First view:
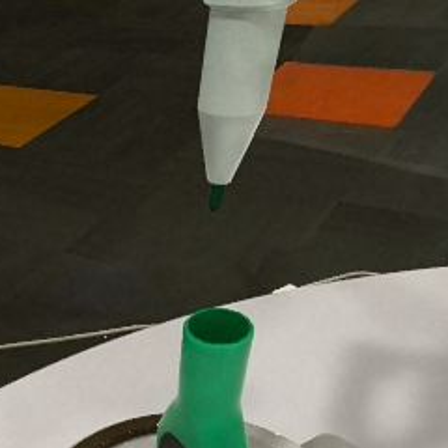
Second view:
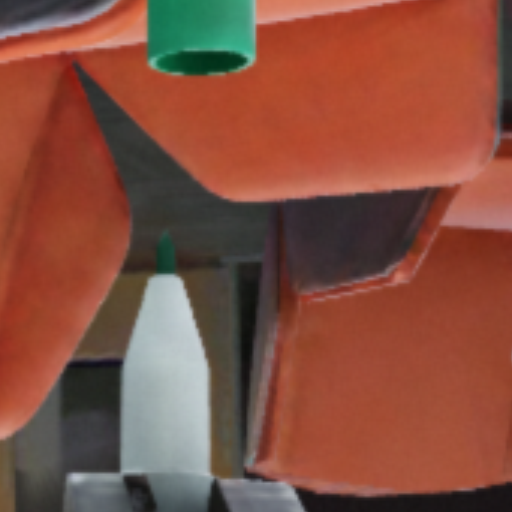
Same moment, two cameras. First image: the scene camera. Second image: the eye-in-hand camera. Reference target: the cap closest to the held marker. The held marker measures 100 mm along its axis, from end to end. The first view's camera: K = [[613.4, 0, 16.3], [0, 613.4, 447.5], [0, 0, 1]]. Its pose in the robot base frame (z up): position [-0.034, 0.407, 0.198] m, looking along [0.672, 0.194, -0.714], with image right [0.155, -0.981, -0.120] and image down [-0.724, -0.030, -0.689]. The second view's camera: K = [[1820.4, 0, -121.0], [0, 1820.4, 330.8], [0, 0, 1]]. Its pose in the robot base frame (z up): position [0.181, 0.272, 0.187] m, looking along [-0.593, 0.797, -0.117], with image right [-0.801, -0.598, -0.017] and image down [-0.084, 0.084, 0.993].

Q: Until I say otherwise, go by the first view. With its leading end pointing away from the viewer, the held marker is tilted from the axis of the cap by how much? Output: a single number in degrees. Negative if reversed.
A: -4
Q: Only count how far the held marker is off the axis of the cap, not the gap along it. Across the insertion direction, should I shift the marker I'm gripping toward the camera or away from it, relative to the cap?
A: I should shift it toward the camera.
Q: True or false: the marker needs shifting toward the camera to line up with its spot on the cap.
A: True
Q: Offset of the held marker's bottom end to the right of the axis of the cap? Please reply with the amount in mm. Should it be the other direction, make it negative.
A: -2.8
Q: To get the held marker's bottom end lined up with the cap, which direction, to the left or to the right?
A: right
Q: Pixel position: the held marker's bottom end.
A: (212, 217)
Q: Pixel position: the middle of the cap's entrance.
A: (218, 326)
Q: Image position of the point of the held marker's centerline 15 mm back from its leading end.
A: (232, 98)
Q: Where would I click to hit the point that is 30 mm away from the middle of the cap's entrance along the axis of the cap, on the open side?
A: (246, 123)
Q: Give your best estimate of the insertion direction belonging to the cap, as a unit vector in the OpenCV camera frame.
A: [0.12, 0.69, 0.71]
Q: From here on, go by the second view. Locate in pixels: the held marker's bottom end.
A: (165, 228)
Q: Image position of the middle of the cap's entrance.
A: (201, 62)
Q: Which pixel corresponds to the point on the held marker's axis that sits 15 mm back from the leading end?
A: (165, 377)
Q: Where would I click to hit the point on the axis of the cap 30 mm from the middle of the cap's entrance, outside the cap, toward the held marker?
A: (202, 361)
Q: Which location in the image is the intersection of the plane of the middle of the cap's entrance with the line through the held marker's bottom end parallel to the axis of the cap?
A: (165, 63)
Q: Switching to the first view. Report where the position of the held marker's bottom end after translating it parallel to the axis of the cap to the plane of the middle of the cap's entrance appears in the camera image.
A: (201, 317)
